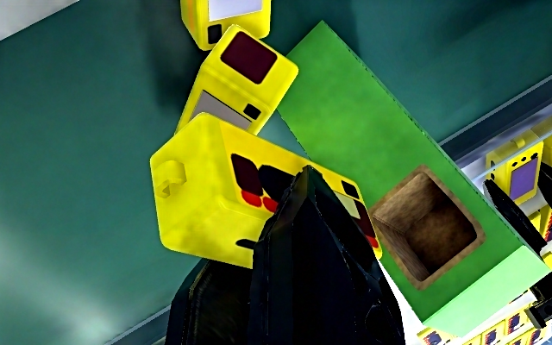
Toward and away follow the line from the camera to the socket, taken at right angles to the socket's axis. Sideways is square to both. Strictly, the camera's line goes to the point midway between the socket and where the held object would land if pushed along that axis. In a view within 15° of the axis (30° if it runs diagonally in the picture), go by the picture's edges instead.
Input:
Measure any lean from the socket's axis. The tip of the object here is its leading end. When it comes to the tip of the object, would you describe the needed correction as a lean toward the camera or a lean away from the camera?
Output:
Away
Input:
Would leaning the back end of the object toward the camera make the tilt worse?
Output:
No
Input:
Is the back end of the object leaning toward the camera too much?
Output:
No
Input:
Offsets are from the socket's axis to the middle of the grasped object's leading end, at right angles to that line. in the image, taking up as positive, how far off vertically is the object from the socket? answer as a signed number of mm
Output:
-14.0 mm
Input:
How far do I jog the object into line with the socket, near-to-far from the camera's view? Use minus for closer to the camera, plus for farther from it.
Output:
-8.7 mm
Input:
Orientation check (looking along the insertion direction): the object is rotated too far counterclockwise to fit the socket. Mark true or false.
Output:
False
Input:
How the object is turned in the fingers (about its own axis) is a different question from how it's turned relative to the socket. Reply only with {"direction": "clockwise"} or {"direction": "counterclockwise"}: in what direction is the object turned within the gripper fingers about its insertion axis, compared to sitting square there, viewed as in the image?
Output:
{"direction": "counterclockwise"}
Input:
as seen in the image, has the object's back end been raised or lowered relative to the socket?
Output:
it's been lowered.
